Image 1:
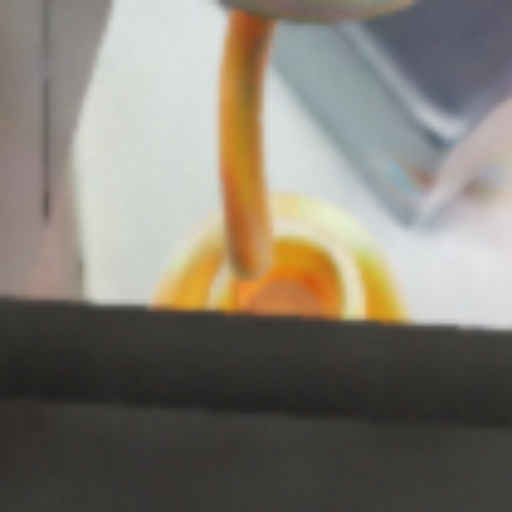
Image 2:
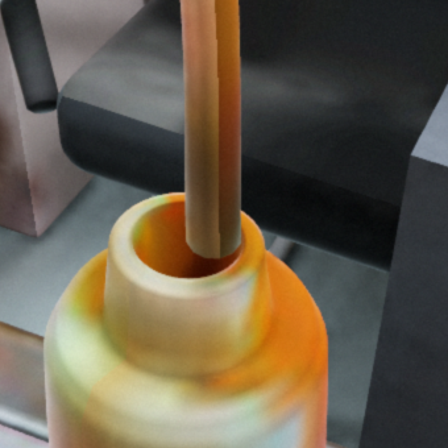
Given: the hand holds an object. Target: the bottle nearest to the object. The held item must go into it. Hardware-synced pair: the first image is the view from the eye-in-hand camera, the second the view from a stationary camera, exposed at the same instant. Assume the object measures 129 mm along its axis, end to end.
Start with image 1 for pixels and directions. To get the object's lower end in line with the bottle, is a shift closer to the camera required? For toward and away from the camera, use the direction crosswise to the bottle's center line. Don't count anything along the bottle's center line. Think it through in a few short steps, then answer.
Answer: Image 1: leading end at (249, 260), bottle at (291, 291)
Image 2: leading end at (214, 241), bottle at (187, 239)
Let g be the gap along the axis, d the offset away from image 1's camera, and s the offset to the right in image 1
s ≈ -6.5 mm
In image 1 it looks 2.4 mm out along the axis: 0.29 g + 0.96 d + 0.05 s = 2.4
In image 2 it looks -0.3 mm out along the axis: 0.73 g - 0.45 d + 0.51 s = -0.3
Solving: g = 5.0 mm, d = 1.3 mm
So: Yes

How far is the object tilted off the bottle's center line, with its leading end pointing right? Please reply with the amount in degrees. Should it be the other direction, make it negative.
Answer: 1

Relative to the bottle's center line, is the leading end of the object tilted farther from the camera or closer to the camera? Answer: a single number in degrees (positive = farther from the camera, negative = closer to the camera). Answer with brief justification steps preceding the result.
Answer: If it were straight, the object would be seen about 17° from end-on
It's seen about 24° from end-on
Its tail end leans 24 - 17 = 7° farther from the camera, so its leading end points closer to the camera
So: -7

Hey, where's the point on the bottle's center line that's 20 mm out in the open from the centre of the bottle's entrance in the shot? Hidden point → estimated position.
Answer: (302, 243)

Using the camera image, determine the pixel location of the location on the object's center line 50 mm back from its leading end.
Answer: (272, 61)

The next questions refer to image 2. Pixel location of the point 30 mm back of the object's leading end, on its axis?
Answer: (195, 50)

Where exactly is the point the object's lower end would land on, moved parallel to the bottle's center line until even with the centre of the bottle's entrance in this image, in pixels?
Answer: (214, 269)

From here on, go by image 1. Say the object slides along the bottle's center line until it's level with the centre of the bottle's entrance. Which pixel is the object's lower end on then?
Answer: (248, 271)
